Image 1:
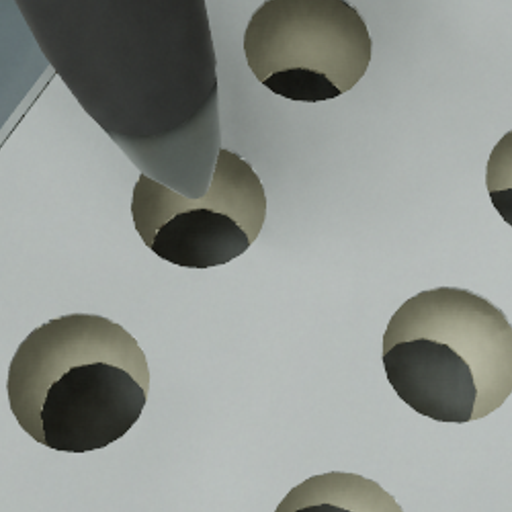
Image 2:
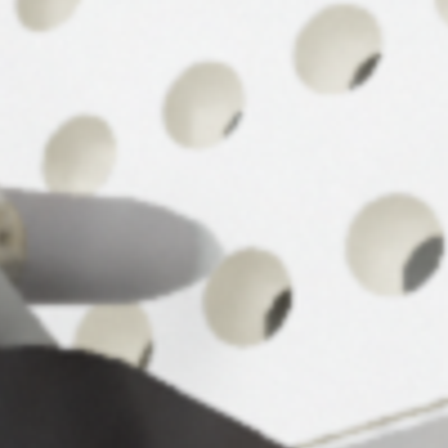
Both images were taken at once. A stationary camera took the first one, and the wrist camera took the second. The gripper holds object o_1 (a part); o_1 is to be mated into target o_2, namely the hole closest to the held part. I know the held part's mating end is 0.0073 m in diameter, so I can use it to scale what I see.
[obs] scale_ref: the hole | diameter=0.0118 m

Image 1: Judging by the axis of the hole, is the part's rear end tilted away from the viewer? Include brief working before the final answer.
If it were straight, the part would be seen about 22° from end-on
It's seen about 32° from end-on
Its rear end leans 32 - 22 = 10° away from the viewer, so its leading end points toward the viewer
So: yes

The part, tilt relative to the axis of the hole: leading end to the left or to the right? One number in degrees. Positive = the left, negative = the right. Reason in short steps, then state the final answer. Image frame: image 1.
Leading end at (195, 185)
10 mm back along its center line: (164, 116)
If it were straight, that would be at (193, 133)
The difference has a component of 27.9 px to the left
At about 14.15 px/mm, that's 27.9 / 14.15 = 2.0 mm
Its rear end leans asin(2.0 / 10) = 12° that way, so its leading end points to the right
So: -12

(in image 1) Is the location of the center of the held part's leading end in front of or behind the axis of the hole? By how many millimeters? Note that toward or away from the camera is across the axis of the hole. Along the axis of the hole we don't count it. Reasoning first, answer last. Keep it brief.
Image 1: leading end at (195, 185), hole at (198, 204)
Image 2: leading end at (215, 252), hole at (246, 296)
Let g be the gap along the axis, d the offset away from image 1's camera, and s the offset to the right in image 1
s ≈ -0.2 mm
In image 1 it looks 1.4 mm out along the axis: 0.35 g + 0.93 d = 1.4
In image 2 it looks 5.1 mm out along the axis: 0.5 g + 0.2 d + 0.84 s = 5.1
Solving: g = 11.7 mm, d = -2.9 mm
So: 2.9 mm in front
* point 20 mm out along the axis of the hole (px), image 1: (195, 106)
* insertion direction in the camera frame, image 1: [-0.03, 0.31, 0.95]
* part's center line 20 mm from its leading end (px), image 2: (132, 250)
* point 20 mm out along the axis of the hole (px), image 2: (161, 253)
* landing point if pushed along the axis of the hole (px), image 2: (263, 278)
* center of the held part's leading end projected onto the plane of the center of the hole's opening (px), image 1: (197, 235)

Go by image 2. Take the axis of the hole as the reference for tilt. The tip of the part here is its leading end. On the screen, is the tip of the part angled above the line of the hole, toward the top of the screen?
Yes

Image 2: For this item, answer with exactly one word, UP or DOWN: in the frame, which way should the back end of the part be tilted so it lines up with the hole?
UP
